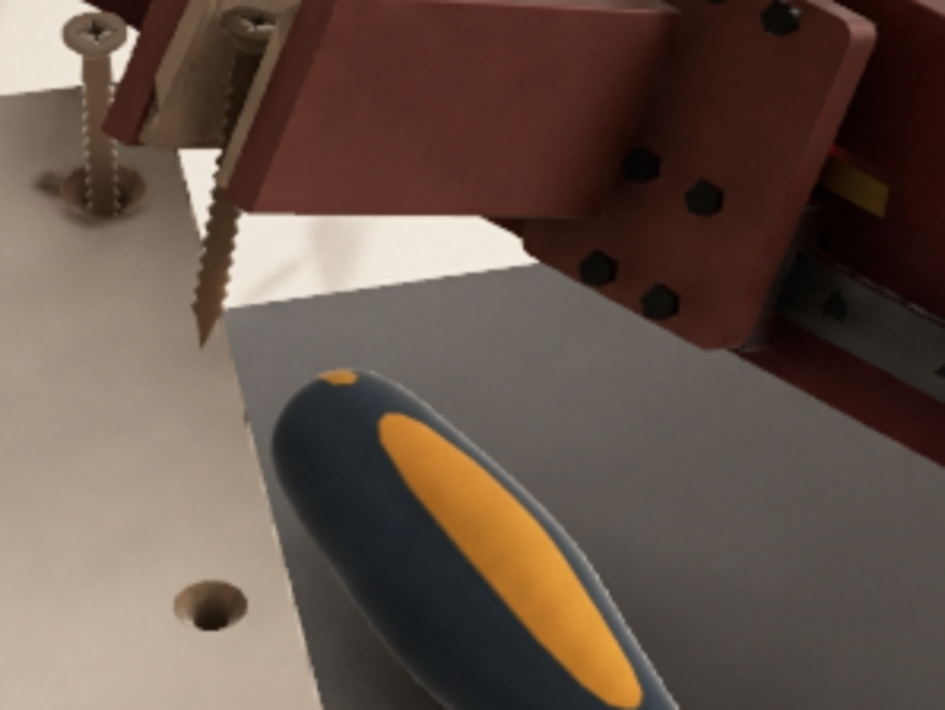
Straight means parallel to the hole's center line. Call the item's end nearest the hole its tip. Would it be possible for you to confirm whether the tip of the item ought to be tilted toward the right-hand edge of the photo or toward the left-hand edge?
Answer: It ought to be tilted toward the right-hand edge.
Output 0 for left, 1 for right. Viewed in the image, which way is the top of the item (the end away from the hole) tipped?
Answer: 1
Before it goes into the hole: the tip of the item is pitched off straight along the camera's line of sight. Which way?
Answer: Toward the lens
